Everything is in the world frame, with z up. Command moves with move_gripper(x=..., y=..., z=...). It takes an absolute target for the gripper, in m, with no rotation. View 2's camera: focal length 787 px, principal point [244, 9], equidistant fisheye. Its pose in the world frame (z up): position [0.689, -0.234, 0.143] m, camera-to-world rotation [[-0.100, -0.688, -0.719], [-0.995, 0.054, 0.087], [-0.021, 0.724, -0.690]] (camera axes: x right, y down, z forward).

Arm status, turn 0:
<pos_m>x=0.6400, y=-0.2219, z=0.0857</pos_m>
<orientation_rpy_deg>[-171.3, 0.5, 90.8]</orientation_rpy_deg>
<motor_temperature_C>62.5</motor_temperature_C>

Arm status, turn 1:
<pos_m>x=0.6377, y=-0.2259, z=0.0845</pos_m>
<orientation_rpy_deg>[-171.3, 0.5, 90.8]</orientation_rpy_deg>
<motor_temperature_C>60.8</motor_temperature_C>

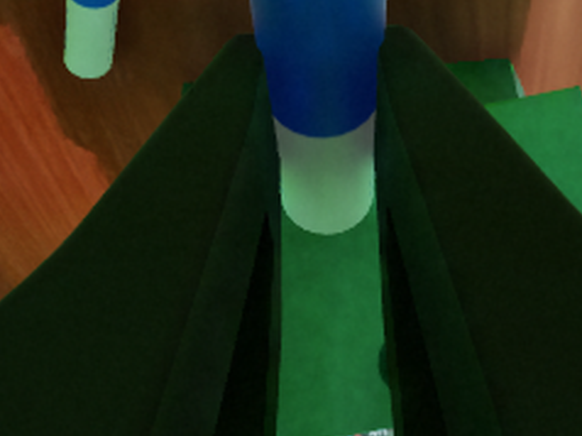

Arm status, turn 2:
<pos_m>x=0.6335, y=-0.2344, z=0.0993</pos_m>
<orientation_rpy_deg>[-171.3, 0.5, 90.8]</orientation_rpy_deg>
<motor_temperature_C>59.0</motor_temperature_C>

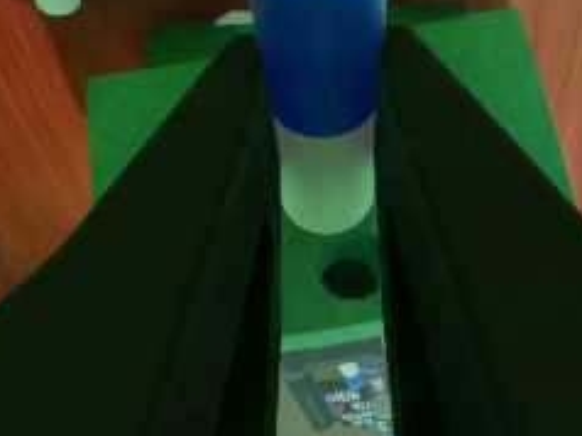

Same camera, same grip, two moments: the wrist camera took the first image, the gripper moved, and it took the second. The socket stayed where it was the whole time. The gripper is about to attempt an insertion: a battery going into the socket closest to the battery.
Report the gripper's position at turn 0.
x=0.6400, y=-0.2219, z=0.0857
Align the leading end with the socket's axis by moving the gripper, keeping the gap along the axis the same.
move_gripper(x=0.6328, y=-0.2381, z=0.1019)
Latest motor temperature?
59.0 C
